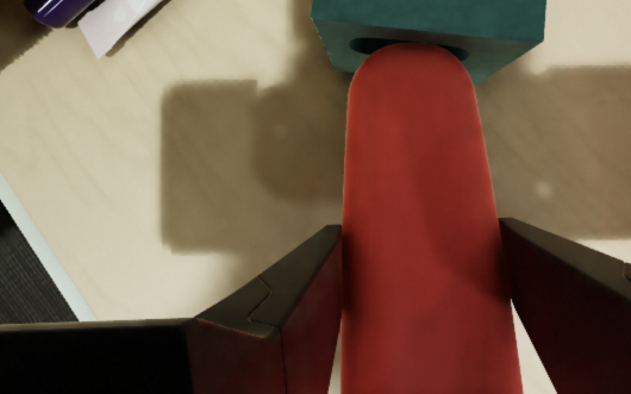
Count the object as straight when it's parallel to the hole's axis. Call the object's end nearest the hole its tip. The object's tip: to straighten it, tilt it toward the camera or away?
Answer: Toward, by 6.6°.
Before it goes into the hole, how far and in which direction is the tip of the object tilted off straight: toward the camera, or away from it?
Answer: 6.6° away from the camera
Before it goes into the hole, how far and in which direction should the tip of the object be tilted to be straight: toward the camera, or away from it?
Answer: 6.6° toward the camera
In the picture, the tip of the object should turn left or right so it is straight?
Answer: right
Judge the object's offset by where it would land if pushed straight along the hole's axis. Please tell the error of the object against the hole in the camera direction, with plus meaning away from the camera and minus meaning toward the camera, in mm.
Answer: -7.5 mm
